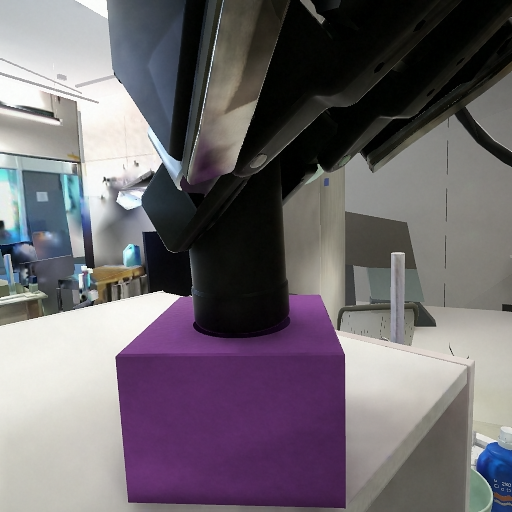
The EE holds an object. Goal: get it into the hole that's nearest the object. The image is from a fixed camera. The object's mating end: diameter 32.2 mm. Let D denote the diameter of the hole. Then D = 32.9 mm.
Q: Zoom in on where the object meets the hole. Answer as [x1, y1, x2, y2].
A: [160, 140, 370, 350]
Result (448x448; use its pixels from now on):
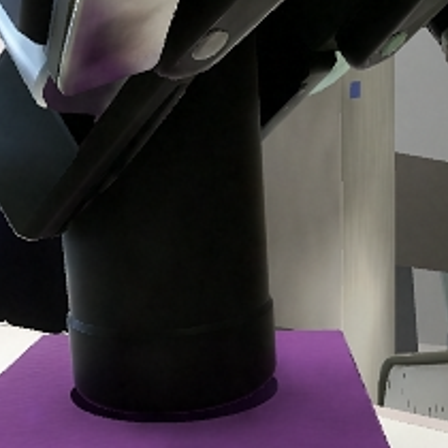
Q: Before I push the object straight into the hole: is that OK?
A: Not yet. Tilt the object's rear end 2° right and 3° away from the camera, pivoting on its bottom. Then slide it straight in.
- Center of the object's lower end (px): x=176, y=380
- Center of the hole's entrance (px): x=175, y=386
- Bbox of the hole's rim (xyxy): [70, 358, 278, 423]
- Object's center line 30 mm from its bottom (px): x=161, y=191
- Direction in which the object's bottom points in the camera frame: [0.07, 0.98, 0.18]
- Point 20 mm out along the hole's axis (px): x=169, y=261
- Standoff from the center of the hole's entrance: 1.0 mm
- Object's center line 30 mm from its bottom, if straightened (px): x=168, y=190
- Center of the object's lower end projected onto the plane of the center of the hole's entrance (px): x=176, y=386
